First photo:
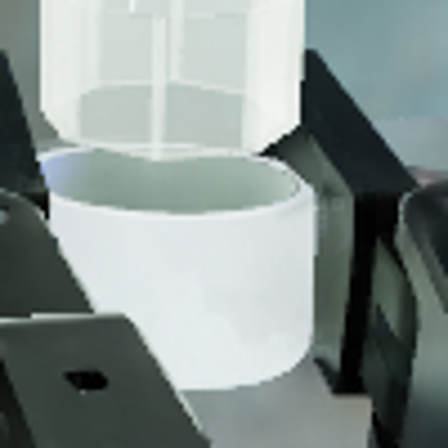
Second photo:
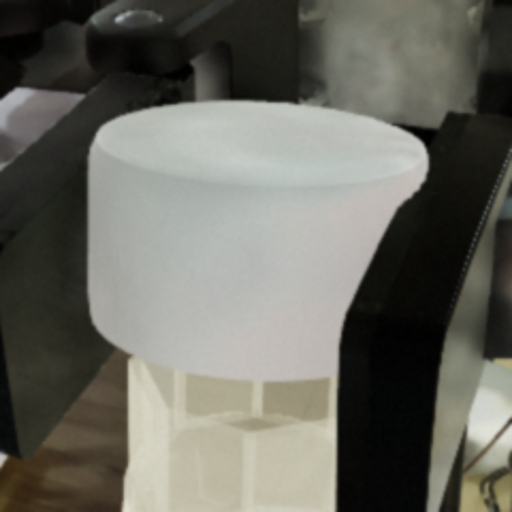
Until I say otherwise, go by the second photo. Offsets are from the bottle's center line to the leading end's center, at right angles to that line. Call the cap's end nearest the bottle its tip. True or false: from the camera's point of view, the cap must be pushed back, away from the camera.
True
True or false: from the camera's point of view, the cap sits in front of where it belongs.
True
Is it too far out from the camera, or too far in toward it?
Too far in toward the camera, 2 mm.
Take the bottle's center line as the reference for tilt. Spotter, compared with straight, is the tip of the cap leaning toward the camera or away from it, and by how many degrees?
Toward the camera, 7°
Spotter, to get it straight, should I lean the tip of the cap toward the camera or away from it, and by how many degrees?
Away from the camera, 7°
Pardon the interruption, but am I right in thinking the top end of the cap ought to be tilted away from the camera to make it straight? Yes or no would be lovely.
No
